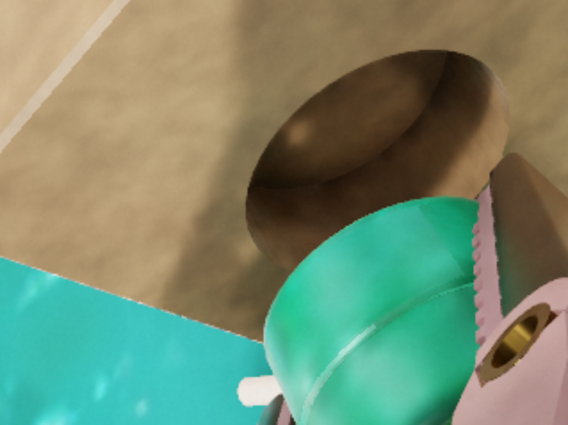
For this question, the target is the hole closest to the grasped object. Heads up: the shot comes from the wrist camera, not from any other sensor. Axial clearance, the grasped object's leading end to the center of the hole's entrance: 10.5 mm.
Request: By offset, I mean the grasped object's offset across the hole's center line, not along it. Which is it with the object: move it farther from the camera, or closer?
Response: Move it closer to the camera, 6.1 mm.

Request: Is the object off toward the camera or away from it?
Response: away
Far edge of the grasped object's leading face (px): [427, 349]
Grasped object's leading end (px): [387, 292]
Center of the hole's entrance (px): [381, 170]
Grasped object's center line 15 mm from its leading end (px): [445, 391]
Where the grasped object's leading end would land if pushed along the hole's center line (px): [349, 229]
